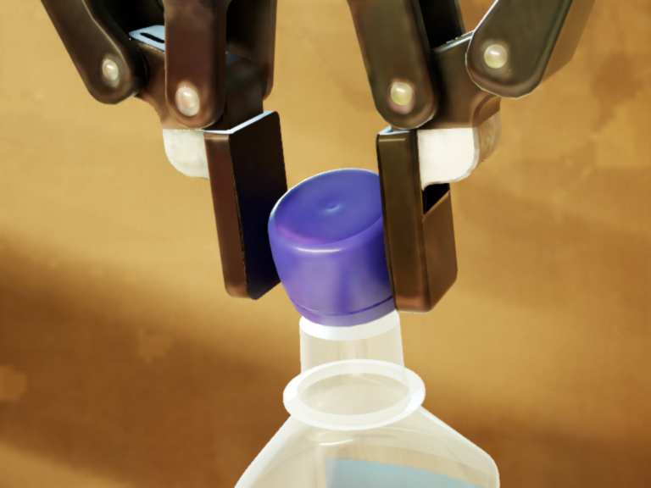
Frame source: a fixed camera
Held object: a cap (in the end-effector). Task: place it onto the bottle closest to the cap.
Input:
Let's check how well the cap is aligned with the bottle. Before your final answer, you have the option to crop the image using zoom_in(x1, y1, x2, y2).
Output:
zoom_in(260, 120, 500, 360)
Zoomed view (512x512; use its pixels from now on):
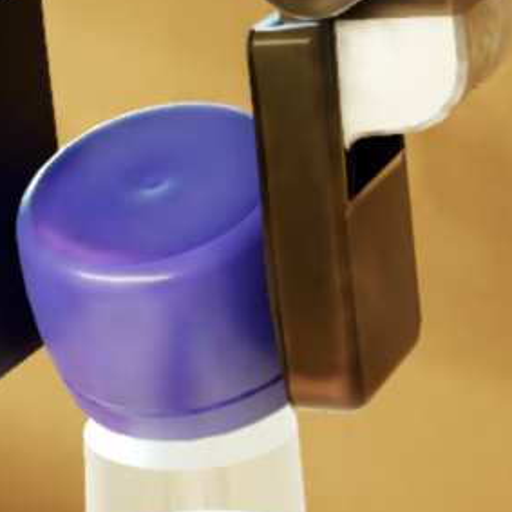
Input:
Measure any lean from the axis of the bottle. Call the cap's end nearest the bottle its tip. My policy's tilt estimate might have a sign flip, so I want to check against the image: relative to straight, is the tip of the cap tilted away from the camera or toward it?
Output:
The tip is tilted away from the camera.
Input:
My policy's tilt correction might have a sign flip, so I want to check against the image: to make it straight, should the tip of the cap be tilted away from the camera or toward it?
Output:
The tip should be tilted toward the camera.
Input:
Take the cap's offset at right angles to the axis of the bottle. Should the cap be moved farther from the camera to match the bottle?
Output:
Yes
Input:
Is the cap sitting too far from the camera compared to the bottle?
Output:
No
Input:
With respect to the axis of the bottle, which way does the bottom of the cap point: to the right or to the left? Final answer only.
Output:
Right
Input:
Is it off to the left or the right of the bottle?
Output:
right
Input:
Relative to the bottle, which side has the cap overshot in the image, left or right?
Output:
Right
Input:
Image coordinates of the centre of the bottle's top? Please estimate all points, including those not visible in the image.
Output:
(190, 424)
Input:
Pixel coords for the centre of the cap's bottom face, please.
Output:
(203, 345)
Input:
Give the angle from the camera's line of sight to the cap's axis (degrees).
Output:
50°
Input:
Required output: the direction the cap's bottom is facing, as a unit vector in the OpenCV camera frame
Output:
[0.24, 0.75, 0.61]
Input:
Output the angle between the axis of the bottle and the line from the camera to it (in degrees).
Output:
67°
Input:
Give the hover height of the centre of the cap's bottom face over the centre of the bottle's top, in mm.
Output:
9 mm
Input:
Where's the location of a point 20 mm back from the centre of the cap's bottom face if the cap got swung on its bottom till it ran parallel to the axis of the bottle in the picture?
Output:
(191, 162)
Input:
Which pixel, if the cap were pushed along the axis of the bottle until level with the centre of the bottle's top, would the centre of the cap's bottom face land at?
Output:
(208, 426)
